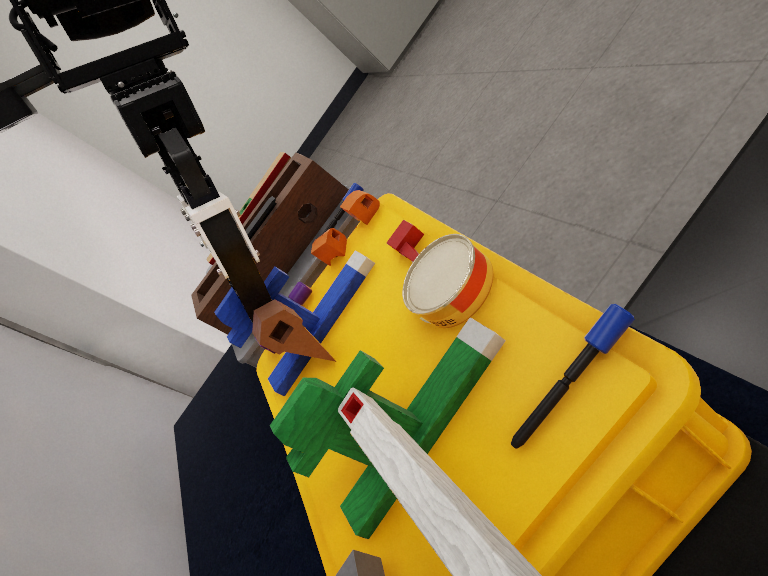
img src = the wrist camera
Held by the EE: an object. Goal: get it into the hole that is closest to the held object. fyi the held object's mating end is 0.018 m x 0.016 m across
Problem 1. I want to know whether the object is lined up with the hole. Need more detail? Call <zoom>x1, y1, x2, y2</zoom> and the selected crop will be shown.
<zoom>130, 260, 420, 550</zoom>
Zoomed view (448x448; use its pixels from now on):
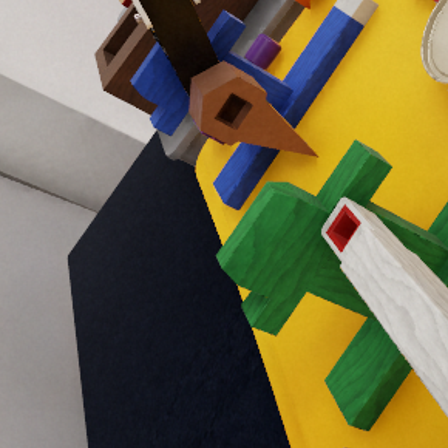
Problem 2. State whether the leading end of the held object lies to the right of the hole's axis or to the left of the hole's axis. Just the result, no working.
right
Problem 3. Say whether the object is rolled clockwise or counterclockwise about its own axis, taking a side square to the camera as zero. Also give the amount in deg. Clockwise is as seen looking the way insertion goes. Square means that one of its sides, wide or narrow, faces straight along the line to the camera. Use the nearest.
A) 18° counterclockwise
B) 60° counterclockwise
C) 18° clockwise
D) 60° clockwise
A
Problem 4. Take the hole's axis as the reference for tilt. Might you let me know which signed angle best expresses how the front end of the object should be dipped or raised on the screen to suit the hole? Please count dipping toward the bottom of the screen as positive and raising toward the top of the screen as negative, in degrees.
-7°
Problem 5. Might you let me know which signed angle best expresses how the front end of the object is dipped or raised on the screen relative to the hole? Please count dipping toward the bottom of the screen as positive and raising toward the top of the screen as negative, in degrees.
+7°
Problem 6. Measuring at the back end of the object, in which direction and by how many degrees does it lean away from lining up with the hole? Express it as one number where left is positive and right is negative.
+4°
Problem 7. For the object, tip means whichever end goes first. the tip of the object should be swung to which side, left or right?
left
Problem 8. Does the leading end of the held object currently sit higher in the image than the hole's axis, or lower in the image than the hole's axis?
higher
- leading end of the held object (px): (344, 219)
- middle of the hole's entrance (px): (234, 111)
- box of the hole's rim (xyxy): [214, 92, 253, 130]
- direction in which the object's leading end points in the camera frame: [-0.37, -0.19, 0.91]
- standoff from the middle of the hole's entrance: 167.0 mm
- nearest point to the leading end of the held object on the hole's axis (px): (340, 253)
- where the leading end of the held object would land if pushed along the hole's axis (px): (235, 86)
